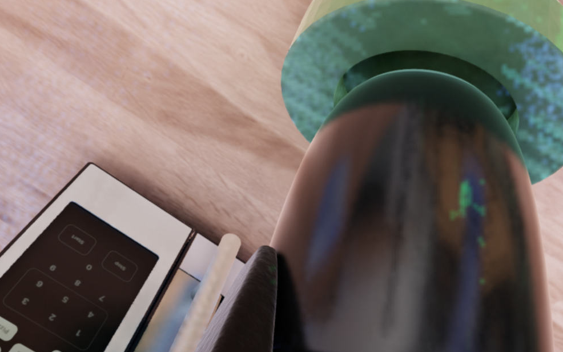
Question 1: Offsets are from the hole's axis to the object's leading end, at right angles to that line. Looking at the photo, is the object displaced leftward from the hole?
Yes
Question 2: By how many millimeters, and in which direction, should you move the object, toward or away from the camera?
5.7 mm away from the camera
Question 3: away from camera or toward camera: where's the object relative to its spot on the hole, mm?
toward camera, 5.7 mm
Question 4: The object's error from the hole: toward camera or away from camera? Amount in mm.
Toward camera, 5.7 mm.
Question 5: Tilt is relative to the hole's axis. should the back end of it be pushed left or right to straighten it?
left
